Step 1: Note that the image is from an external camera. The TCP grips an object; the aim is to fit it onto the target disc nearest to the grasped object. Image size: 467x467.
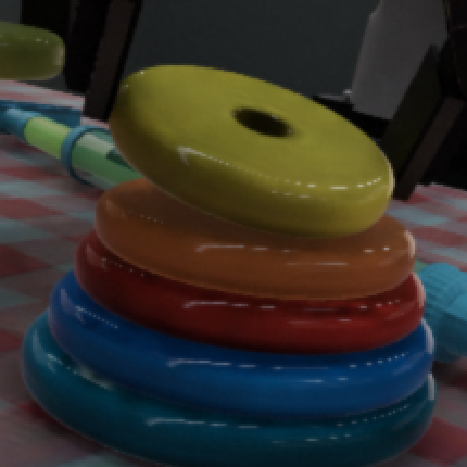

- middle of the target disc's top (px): (259, 208)
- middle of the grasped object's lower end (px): (246, 170)
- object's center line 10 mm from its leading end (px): (257, 136)
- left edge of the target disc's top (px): (106, 187)
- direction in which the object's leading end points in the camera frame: [-0.32, 0.81, 0.49]
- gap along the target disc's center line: 10.9 mm
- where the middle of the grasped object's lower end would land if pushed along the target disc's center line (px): (240, 210)
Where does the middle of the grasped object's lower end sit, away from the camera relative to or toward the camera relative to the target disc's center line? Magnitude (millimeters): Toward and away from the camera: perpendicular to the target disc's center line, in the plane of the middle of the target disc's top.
Can't tell exactly from this view: probably between 10.0 mm toward and 2.0 mm away. I'd look again from closer, or from another side.
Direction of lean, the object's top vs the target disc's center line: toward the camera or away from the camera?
toward
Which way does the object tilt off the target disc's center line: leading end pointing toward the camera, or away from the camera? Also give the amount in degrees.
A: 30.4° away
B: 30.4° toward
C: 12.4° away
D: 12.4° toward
C
